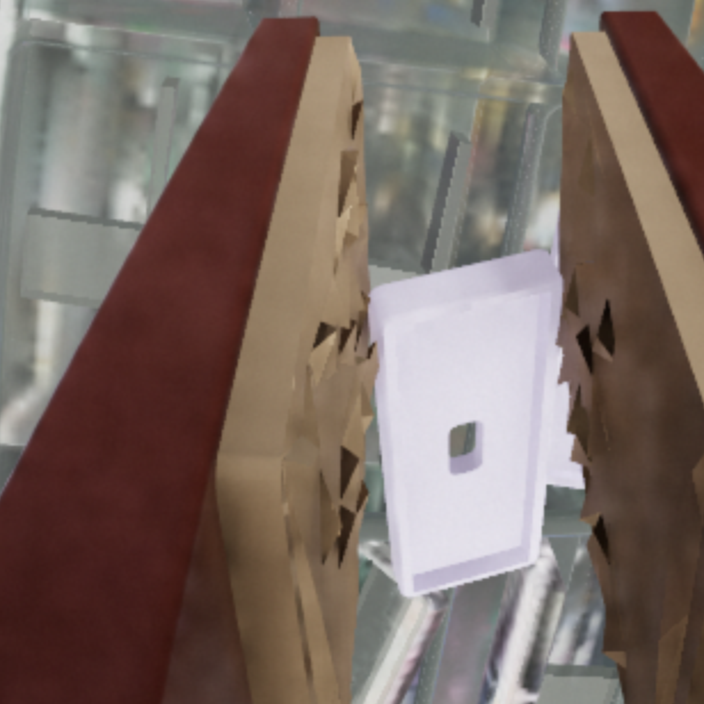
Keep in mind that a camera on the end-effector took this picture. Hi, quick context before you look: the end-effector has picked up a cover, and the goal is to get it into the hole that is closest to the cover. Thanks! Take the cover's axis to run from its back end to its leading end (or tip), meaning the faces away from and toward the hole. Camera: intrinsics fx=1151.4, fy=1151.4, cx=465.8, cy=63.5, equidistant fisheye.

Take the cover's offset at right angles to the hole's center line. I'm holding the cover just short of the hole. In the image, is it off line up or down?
down
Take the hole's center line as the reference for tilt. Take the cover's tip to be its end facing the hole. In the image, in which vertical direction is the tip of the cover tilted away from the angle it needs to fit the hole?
Up
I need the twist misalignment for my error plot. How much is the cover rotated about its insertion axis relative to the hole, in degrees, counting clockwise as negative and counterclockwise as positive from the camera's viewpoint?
18°
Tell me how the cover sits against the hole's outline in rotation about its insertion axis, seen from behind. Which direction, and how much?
Counterclockwise, 18 degrees
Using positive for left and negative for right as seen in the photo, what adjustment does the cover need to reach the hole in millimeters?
+1 mm
